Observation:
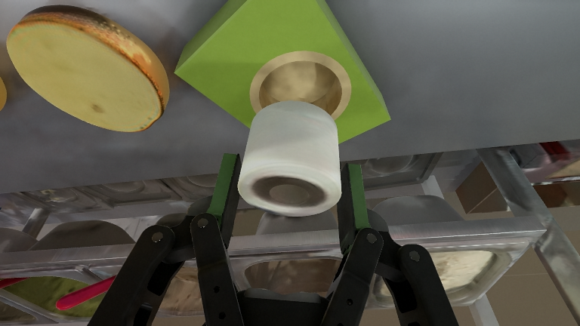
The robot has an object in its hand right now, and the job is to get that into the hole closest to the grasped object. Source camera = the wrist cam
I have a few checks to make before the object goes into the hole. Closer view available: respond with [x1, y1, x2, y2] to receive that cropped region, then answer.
[170, 0, 430, 260]
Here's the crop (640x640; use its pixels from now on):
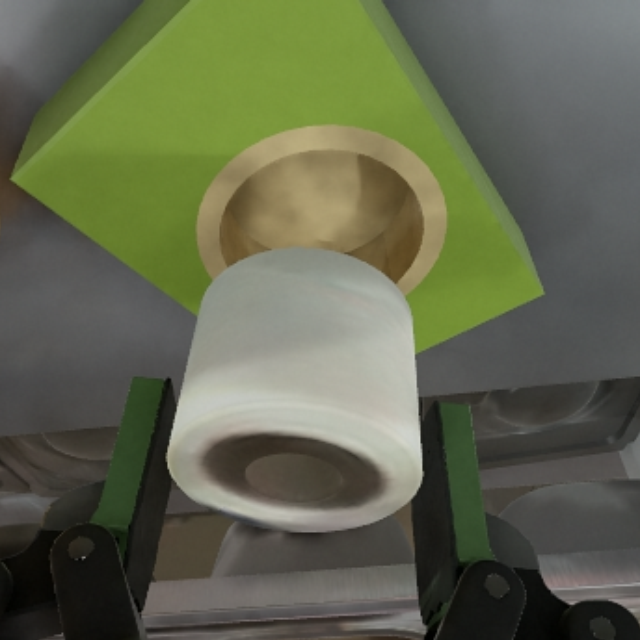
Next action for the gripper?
Swing the object's rear end 5° right, pivoting on its leading end. Shift the object 6.4 mm right. Then guide it straight in.
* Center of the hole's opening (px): (321, 241)
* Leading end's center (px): (305, 329)
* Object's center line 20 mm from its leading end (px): (300, 387)
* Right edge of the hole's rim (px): (423, 233)
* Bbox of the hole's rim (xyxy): [219, 149, 423, 312]
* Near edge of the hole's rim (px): (316, 149)
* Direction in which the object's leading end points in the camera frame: [0.07, -0.80, 0.60]
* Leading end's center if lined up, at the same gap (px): (328, 330)
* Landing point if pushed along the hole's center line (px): (300, 240)
